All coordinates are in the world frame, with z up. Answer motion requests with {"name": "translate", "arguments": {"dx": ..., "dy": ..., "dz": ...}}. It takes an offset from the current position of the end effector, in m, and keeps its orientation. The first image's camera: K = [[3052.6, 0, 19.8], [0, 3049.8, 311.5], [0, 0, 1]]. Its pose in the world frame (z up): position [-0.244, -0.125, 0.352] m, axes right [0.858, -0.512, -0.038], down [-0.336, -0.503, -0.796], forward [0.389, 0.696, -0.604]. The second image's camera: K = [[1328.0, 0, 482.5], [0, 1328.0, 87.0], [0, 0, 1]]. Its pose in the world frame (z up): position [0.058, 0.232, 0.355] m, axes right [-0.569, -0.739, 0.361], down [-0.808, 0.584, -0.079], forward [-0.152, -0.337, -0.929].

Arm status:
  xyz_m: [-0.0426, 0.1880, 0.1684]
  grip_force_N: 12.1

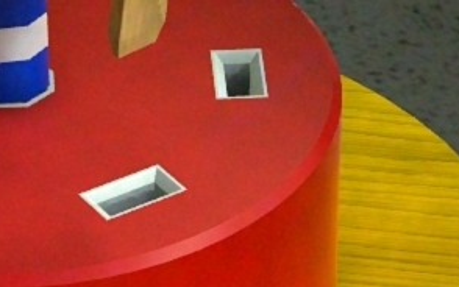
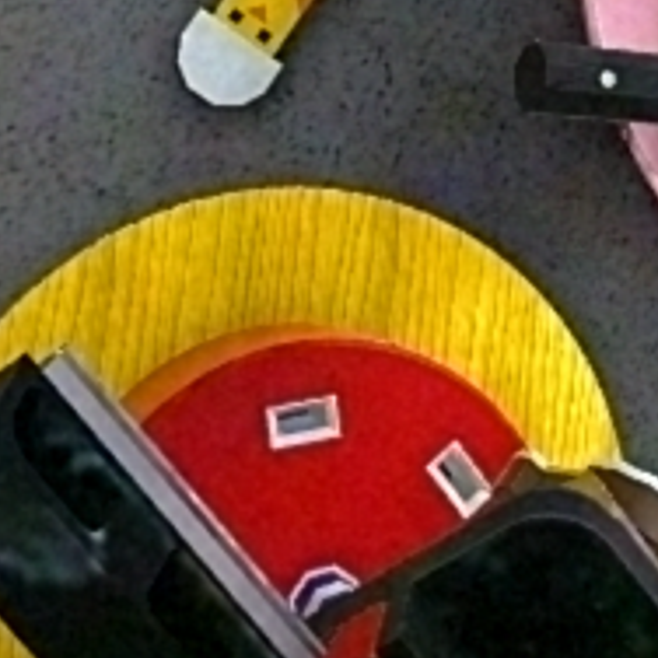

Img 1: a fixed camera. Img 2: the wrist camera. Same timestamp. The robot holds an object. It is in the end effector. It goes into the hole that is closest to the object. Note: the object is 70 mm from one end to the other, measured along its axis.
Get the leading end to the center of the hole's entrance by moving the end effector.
{"name": "translate", "arguments": {"dx": -0.0007, "dy": -0.0001, "dz": -0.0248}}
